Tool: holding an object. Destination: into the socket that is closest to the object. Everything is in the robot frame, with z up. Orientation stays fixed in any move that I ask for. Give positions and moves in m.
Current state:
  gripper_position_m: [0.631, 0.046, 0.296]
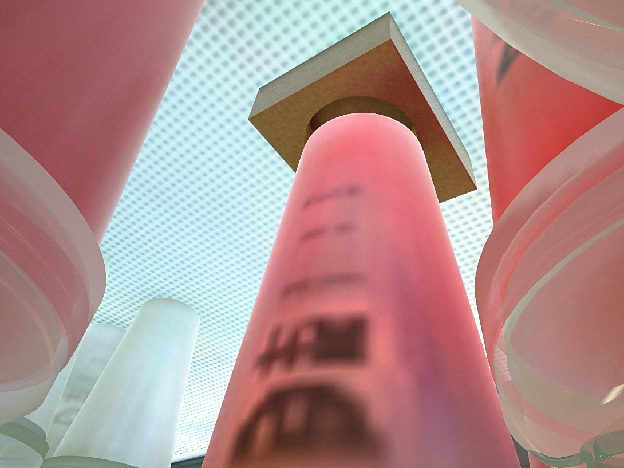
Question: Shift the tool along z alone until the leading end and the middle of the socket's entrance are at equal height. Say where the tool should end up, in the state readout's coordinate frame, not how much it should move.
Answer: [0.631, 0.046, 0.260]
